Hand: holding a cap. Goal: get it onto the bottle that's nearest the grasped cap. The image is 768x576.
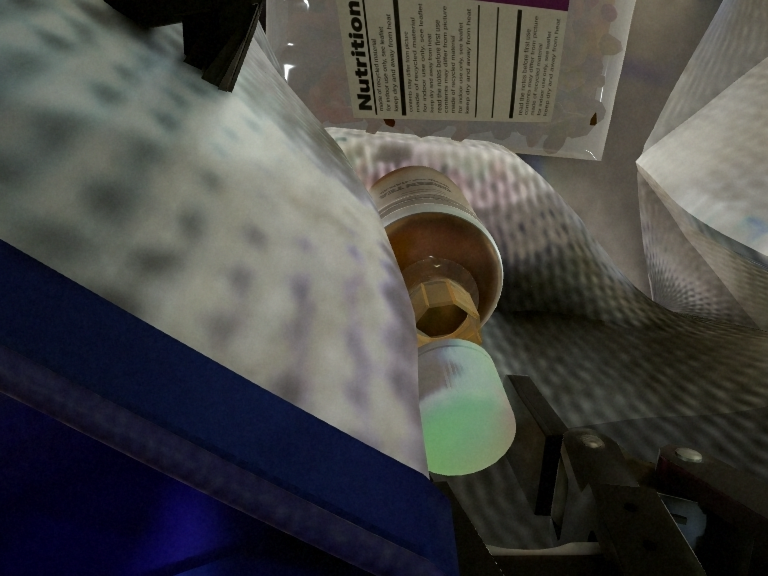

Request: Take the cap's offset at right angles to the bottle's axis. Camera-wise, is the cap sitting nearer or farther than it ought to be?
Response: farther
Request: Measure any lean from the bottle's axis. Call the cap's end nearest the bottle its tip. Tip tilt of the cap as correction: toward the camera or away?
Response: As correction, the tip should be tilted 11.7° away from the camera.
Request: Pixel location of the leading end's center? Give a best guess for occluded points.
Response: [444, 379]
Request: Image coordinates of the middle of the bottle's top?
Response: [445, 335]
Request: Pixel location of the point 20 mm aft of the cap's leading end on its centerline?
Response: [454, 428]
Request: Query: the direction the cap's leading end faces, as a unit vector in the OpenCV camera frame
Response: [-0.04, -0.53, 0.85]
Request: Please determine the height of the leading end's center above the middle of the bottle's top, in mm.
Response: 23.2 mm
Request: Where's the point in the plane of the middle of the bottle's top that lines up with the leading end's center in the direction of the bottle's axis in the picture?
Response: [436, 345]
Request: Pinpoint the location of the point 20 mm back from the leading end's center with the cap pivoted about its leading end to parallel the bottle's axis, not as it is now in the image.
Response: [453, 416]
